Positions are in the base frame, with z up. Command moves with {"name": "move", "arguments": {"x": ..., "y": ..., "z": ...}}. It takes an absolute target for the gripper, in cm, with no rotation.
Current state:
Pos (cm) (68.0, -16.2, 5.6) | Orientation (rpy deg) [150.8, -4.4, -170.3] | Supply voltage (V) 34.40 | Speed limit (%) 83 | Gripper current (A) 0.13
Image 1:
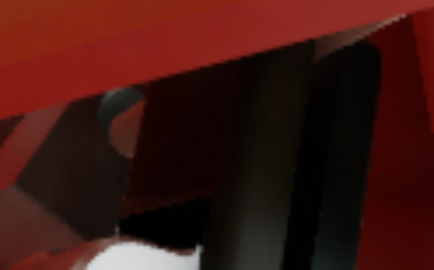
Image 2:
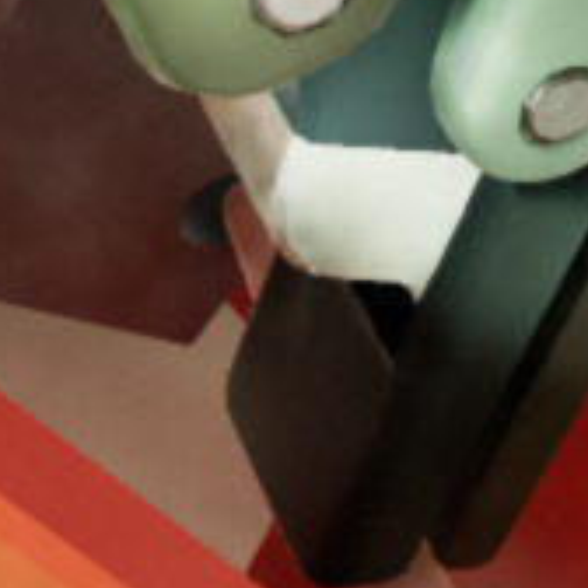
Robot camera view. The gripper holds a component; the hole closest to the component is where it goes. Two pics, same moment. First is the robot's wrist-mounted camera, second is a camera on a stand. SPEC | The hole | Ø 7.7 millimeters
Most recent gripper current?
0.13 A

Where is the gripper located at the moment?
(68.0, -16.2, 5.6)
